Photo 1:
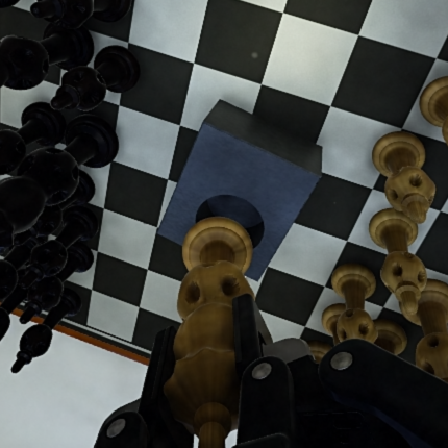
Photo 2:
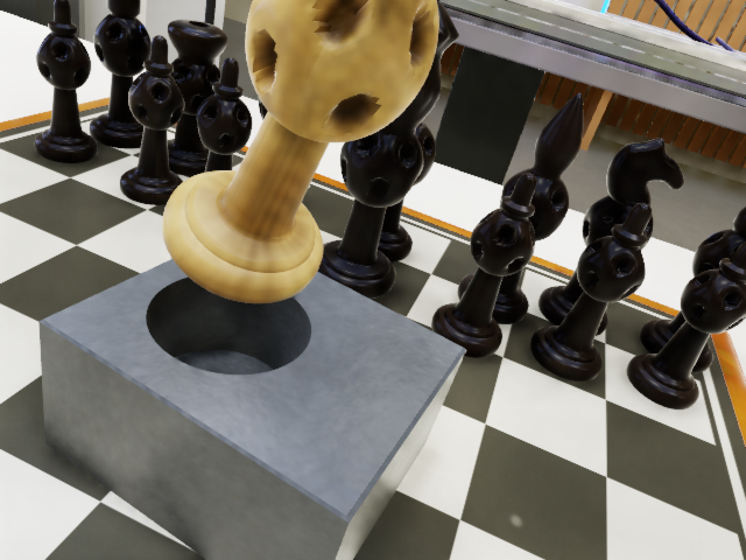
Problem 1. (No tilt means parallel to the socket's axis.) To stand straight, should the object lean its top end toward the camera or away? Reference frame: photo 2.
away
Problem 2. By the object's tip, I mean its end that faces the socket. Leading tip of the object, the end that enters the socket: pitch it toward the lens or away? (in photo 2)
Toward the lens
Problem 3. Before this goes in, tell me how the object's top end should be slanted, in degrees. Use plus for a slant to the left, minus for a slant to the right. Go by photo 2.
+10°
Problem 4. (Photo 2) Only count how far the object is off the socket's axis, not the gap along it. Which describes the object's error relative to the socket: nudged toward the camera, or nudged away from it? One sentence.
It's nudged away from the camera.
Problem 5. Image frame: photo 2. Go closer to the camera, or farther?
Closer.
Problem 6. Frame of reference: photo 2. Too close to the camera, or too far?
Too far.
